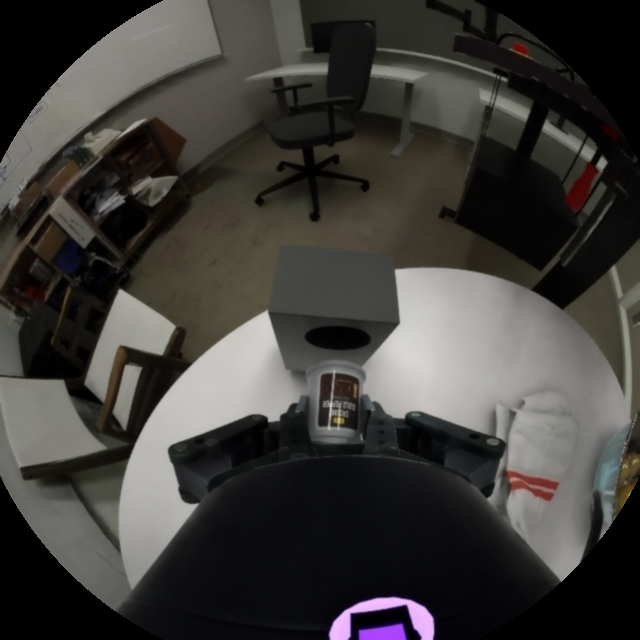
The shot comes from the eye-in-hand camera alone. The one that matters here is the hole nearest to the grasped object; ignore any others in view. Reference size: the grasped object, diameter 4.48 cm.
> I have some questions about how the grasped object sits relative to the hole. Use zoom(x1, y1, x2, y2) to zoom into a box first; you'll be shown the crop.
zoom(250, 290, 420, 460)
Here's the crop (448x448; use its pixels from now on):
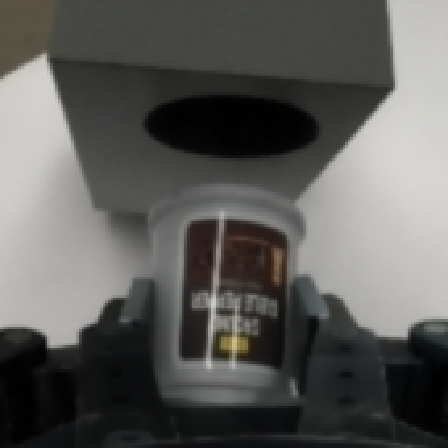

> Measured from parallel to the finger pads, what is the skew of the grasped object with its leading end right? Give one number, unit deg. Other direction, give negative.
3

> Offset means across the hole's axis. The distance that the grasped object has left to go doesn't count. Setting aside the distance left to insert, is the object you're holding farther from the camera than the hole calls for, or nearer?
Farther

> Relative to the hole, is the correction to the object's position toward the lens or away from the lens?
Toward the lens

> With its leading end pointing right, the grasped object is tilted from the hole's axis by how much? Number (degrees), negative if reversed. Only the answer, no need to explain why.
0

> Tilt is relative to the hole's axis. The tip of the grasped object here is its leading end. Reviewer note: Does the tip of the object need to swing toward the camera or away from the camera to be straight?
The tip needs to swing 15° toward the camera.

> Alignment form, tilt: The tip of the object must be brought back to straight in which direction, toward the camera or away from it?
The tip must be brought back 15° toward the camera.
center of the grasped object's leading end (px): [227, 223]
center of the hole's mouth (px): [231, 130]
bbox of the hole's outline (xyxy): [143, 94, 319, 158]
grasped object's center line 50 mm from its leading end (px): [217, 396]
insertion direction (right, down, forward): [0.07, -0.90, 0.42]
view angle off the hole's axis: 69 degrees
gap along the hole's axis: 18.8 mm
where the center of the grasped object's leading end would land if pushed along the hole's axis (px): [230, 160]
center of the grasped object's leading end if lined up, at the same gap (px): [228, 201]
